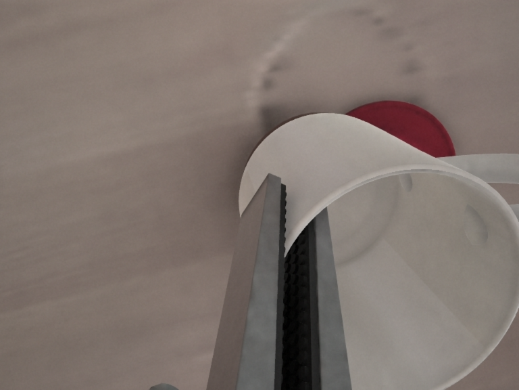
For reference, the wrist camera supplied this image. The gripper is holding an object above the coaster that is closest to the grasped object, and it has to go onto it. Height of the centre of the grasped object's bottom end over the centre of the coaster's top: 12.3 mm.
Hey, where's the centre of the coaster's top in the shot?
(382, 181)

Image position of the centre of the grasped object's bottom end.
(313, 185)

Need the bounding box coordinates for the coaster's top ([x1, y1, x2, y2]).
[305, 101, 456, 254]

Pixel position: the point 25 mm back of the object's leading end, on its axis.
(327, 201)

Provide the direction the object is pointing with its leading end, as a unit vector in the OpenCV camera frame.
[-0.16, -0.33, 0.93]

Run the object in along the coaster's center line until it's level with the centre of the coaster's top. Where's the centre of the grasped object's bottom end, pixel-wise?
(307, 177)

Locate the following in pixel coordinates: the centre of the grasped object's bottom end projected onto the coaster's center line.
(391, 188)

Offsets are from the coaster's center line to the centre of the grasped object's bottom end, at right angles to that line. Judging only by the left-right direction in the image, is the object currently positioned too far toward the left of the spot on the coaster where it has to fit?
Yes

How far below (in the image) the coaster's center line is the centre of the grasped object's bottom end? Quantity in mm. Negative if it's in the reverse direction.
-4.5

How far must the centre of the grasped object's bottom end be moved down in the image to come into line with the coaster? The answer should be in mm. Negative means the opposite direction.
4.5

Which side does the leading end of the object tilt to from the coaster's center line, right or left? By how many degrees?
1° right

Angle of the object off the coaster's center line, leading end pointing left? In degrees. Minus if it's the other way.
-1
